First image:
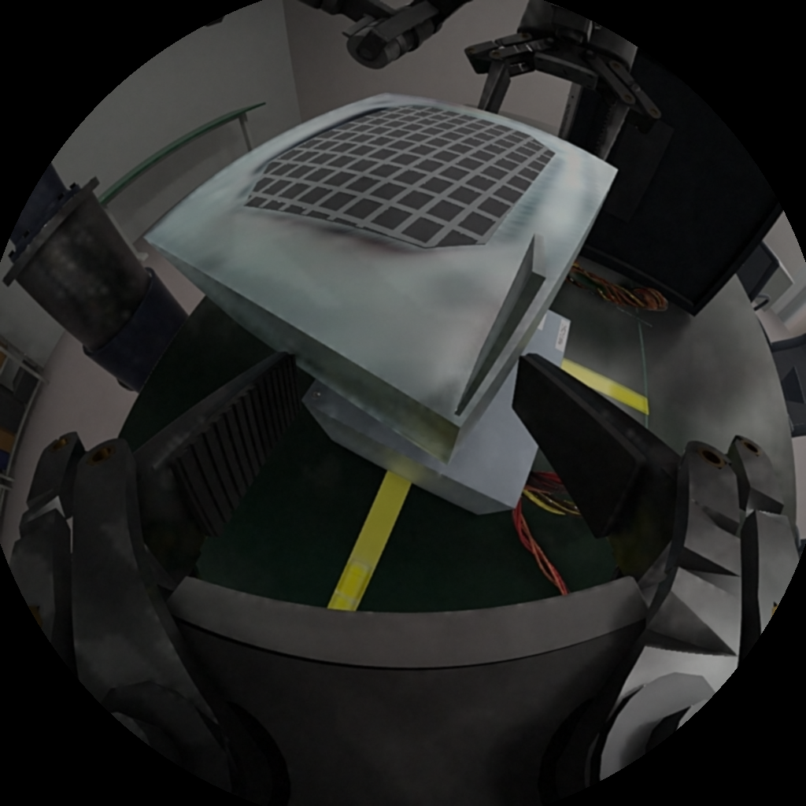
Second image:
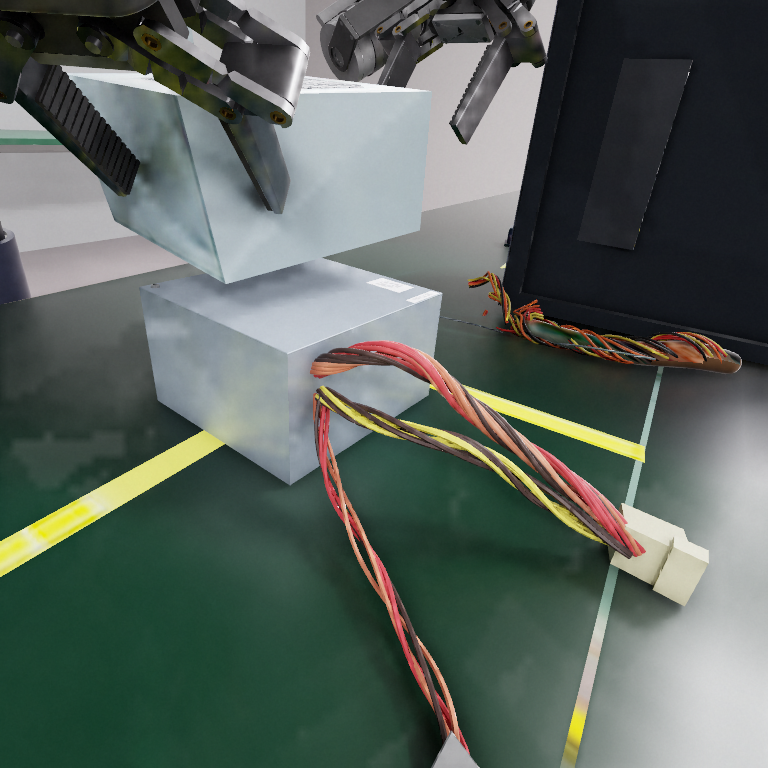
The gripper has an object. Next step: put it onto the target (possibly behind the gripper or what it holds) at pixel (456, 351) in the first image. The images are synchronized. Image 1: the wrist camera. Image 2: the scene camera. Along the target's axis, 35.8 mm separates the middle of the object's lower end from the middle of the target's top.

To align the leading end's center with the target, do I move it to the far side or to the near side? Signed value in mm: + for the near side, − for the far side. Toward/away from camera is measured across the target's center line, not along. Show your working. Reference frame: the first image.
The first image: leading end at [411, 283], target at [456, 351]
The second image: leading end at [269, 225], target at [299, 289]
Let g be the gap along the axis, d the offset away from the first image's camera, and s the offset to the right in the first image
s ≈ -33.5 mm
In the first image it looks 31.8 mm out along the axis: 0.57 g + 0.81 d + 0.13 s = 31.8
In the second image it looks 44.1 mm out along the axis: 0.95 g + 0.27 d - 0.14 s = 44.1
Solving: g = 36.0 mm, d = 19.3 mm
Final answer: 19.3

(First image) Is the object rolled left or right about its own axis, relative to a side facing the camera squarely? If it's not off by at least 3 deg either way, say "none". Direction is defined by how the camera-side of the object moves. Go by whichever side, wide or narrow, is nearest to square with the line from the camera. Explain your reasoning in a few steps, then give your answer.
Across its leading end, its midline runs from [320, 243] to [523, 346]
Square to the camera, that would run from [292, 287] to [530, 292]
So it's rolled about 33° left
Final answer: Left

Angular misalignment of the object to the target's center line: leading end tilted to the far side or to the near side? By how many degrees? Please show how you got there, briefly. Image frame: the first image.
If it were straight, the object would be seen about 47° from end-on
It's seen about 40° from end-on
Its back end leans 47 - 40 = 7° to the near side, so its leading end points to the far side
Final answer: Far side, 7 deg

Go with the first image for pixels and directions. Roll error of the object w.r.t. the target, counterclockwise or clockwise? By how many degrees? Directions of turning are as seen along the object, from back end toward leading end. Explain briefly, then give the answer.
Across its leading end, its midline runs from [320, 243] to [523, 346]
Matched to the target, that would run from [313, 250] to [527, 336]
So it's rolled about 6° clockwise
Final answer: Clockwise, 6 deg
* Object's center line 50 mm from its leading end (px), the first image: [412, 215]
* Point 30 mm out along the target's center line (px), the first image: [465, 322]
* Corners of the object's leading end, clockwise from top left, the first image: [240, 325], [387, 190], [561, 268], [451, 470]
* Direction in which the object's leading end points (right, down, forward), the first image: [0.01, 0.29, 0.96]
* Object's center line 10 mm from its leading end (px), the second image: [267, 210]
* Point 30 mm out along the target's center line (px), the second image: [298, 245]
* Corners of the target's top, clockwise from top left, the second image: [137, 286], [305, 252], [443, 292], [287, 353]
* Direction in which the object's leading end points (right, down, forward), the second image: [-0.05, 0.82, 0.57]
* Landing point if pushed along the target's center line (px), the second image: [270, 275]
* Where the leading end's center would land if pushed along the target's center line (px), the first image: [410, 321]

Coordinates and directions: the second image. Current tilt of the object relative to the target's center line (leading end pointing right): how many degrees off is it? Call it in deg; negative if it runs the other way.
3
